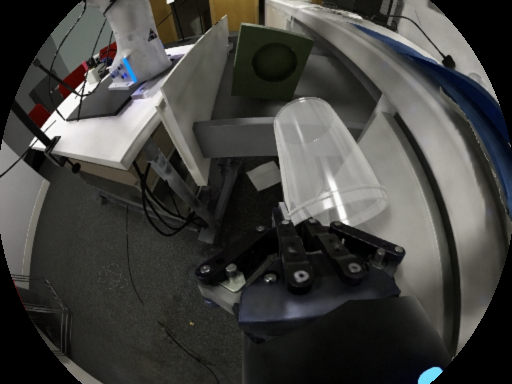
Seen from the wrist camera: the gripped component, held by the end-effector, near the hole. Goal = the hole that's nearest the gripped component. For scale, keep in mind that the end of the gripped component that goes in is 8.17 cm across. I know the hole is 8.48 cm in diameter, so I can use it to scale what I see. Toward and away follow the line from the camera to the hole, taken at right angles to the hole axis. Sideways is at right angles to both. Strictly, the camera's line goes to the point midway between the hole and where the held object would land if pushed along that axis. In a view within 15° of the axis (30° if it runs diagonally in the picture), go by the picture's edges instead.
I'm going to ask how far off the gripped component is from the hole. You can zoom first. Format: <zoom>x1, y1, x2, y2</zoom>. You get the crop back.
<zoom>150, 0, 440, 290</zoom>
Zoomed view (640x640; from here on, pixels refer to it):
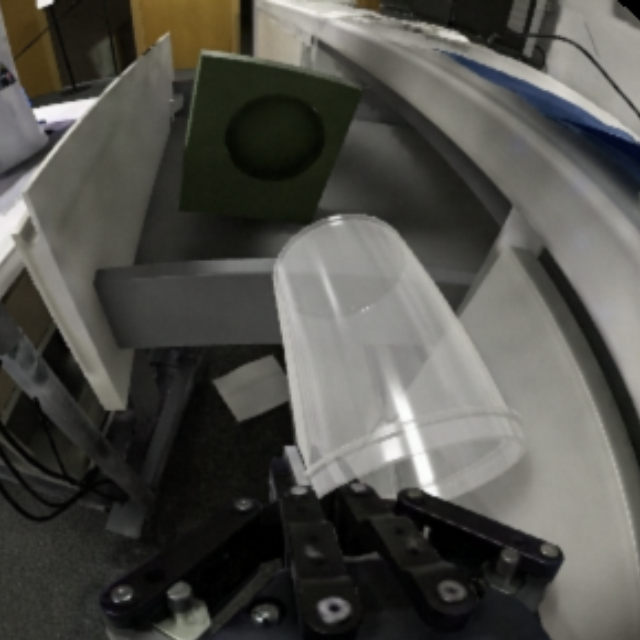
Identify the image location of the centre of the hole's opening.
(276, 139)
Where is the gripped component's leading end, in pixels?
(340, 269)
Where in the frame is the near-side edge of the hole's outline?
(253, 99)
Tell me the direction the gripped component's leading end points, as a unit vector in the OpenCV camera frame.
[-0.11, -0.88, 0.46]
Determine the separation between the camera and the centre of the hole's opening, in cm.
35.6 cm
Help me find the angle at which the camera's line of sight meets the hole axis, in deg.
24
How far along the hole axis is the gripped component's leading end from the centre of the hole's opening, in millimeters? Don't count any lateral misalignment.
Unclear at this size: about 133 to 169 mm. A closer look would help.
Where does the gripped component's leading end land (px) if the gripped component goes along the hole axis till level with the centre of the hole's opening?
(285, 154)
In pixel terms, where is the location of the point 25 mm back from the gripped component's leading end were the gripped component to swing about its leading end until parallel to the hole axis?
(353, 300)
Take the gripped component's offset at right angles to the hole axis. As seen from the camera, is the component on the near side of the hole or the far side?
far
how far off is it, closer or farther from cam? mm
farther, 17.4 mm
